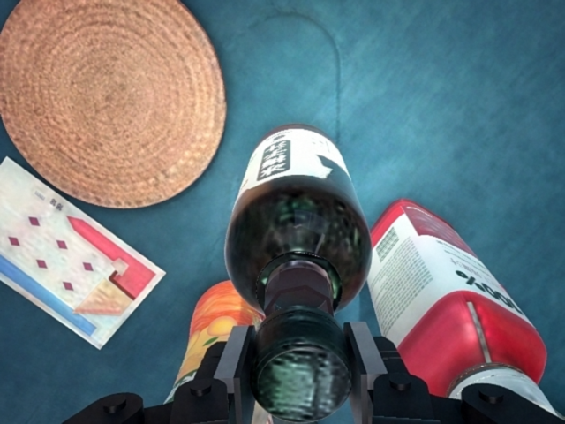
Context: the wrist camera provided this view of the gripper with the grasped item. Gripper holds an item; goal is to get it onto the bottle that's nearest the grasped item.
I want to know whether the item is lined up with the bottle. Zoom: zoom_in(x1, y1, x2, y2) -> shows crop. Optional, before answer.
zoom_in(230, 240, 380, 390)
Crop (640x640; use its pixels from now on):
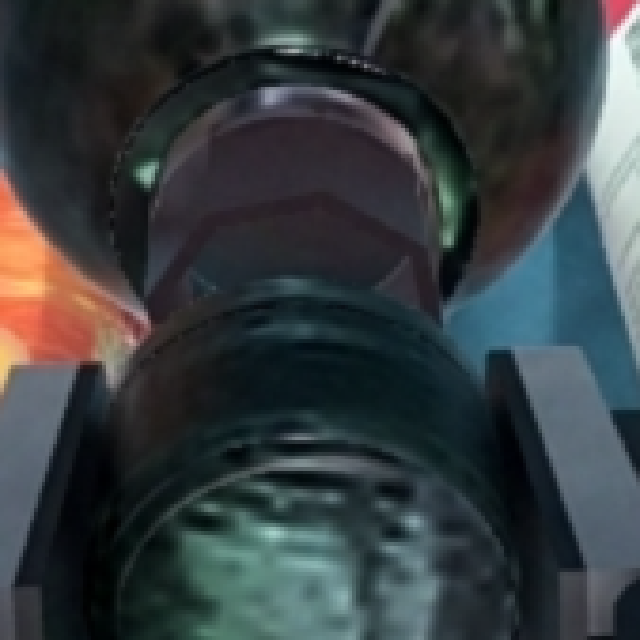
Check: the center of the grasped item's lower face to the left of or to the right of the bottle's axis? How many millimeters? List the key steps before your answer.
Leading end at (297, 445), bottle at (295, 324)
Gap along the axis ≈ 11.0 mm
Pushed straight on, it lands at (295, 360)
Its miss has a component of 1.2 px to the left
Scale that way ≈ 12.77 px/mm
Offset = 1.2 / 12.77 = 0.1 mm
Final answer: left, 0.1 mm
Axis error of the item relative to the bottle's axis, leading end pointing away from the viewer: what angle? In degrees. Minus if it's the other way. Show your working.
If it were straight, the item would be seen about 36° from end-on
It's seen about 36° from end-on
Its tail end leans 36 - 36 = 0°
Final answer: 0
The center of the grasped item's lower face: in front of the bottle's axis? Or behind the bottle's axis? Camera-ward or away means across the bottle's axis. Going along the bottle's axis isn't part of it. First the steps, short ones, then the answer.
Leading end at (297, 445), bottle at (295, 324)
Gap along the axis ≈ 11.0 mm
Pushed straight on, it lands at (295, 360)
Its miss has a component of 35.4 px away from the viewer
Scale that way ≈ 10.9 px/mm
Offset = 35.4 / 10.9 = 3.2 mm
Final answer: behind
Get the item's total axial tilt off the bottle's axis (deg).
1 degree
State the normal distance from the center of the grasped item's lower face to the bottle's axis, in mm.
3.2 mm
